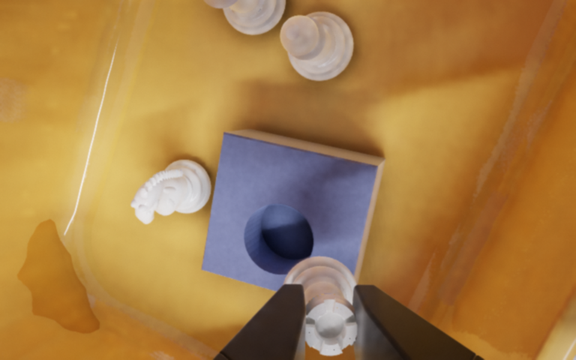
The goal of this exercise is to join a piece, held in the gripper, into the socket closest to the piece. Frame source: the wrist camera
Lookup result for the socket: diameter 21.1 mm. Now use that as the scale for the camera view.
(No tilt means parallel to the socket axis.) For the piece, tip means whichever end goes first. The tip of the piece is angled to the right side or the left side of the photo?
It is angled to the left side.

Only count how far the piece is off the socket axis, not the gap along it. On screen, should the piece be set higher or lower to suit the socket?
higher

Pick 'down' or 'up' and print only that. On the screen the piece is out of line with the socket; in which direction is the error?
down

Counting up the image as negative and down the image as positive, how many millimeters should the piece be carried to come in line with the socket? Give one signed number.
-7 mm

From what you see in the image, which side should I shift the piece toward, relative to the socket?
The left

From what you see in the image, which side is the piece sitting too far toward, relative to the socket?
The right

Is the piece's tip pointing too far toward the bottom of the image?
Yes

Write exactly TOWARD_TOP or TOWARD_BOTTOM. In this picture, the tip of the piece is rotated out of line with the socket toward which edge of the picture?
TOWARD_BOTTOM

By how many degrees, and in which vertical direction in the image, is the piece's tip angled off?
6° down
